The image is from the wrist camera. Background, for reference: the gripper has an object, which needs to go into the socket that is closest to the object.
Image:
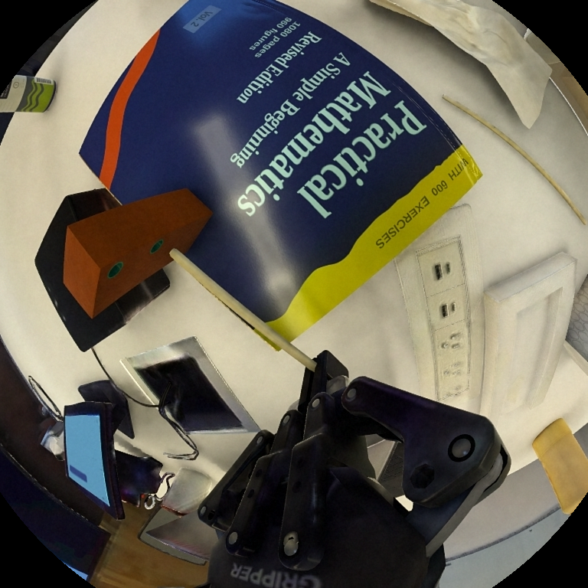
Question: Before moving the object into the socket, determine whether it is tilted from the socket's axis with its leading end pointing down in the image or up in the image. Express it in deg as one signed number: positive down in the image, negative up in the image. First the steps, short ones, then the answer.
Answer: Leading end at [171, 251]
50 mm back along its center line: [252, 319]
If it were straight, that would be at [249, 323]
The difference has a component of 5.4 px up in the image
At about 2.11 px/mm, that's 5.4 / 2.11 = 2.6 mm
Its rear end leans asin(2.6 / 50) = 3° that way, so its leading end points down in the image
Final answer: +3
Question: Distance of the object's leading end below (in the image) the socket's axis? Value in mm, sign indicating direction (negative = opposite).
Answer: -3.5
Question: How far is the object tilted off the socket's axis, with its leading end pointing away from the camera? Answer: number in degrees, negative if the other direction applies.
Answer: -3
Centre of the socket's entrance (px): [156, 246]
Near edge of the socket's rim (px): [154, 244]
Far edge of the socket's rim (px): [158, 248]
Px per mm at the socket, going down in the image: 2.2
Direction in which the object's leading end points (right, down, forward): [-0.73, -0.64, -0.26]
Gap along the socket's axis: 6.2 mm
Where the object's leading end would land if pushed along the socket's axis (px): [163, 242]
